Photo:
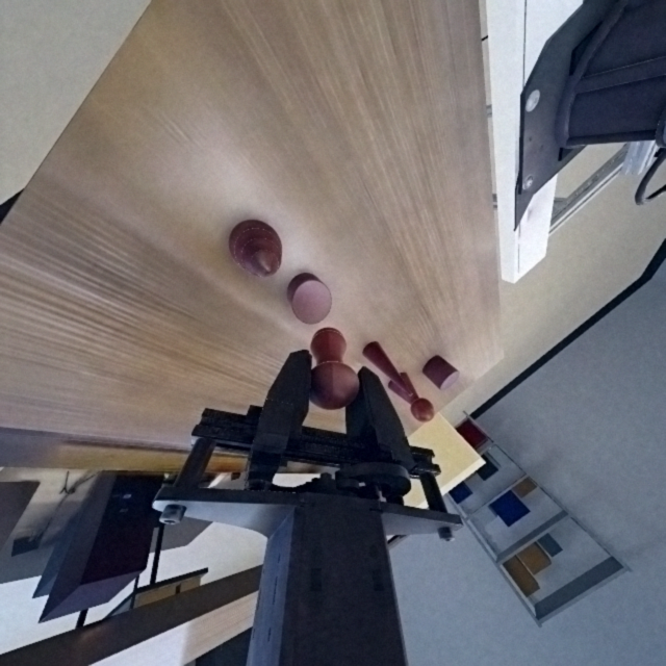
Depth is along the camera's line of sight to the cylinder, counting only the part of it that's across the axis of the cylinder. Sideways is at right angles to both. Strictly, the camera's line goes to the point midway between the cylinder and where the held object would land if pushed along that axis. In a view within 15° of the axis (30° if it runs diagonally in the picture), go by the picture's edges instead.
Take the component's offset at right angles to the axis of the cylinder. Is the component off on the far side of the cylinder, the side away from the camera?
Yes
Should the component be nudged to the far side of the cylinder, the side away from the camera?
No
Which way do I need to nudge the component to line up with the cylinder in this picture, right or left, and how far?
Right, 6.7 mm
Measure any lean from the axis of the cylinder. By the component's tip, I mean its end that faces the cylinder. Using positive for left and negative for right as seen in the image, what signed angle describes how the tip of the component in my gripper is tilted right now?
-14°
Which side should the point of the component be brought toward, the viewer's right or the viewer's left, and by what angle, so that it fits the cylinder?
The viewer's left, 14°
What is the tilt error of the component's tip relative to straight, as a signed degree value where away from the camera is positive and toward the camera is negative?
+16°
